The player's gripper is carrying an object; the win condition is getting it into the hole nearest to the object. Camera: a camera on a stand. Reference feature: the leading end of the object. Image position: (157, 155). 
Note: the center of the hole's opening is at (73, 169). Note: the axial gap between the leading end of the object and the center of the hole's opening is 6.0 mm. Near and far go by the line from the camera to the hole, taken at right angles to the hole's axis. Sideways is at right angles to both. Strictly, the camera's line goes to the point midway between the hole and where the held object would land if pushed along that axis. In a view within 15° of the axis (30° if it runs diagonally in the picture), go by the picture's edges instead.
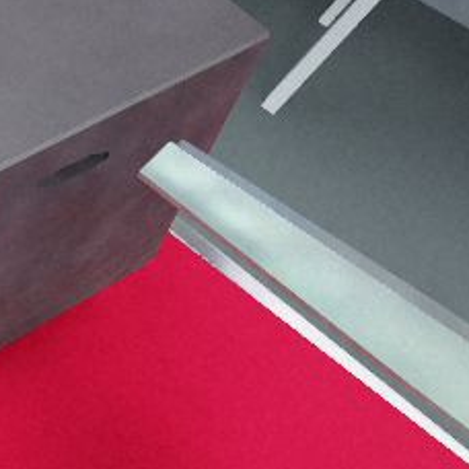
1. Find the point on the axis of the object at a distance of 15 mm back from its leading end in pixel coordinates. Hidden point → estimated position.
(307, 262)
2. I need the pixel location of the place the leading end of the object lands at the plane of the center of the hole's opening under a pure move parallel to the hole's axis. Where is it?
(117, 112)
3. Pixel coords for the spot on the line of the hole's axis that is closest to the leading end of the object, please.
(108, 212)
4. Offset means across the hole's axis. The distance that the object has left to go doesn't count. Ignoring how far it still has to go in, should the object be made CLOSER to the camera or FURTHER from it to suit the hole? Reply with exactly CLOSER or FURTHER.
FURTHER
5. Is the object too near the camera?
Yes
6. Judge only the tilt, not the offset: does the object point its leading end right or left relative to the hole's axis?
Left
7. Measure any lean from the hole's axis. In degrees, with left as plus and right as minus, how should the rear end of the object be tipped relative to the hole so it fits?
+13°
